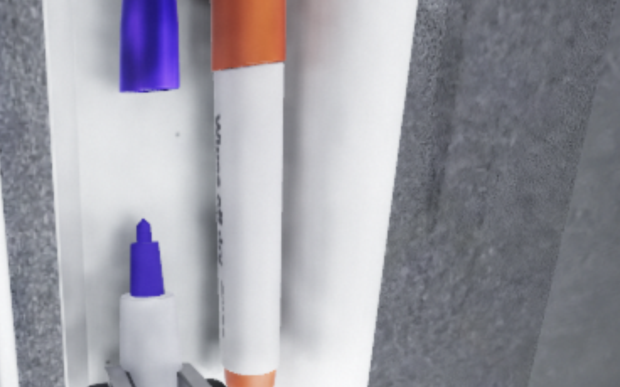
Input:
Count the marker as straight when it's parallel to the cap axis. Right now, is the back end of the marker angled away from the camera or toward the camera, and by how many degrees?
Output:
Toward the camera, 8.3 degrees
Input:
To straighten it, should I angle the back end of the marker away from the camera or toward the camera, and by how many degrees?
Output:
Away from the camera, 8.3 degrees
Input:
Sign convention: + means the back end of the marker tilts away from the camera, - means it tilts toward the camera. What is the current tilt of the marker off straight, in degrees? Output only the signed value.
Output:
-8.3
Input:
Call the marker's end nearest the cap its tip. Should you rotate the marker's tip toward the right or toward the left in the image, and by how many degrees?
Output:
Toward the right, 2.6°
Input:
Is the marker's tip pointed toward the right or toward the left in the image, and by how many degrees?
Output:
Toward the left, 2.6°
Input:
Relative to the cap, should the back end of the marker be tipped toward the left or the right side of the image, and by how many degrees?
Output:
Toward the left side, 2.6 degrees
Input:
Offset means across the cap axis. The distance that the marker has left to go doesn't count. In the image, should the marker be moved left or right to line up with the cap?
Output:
Right
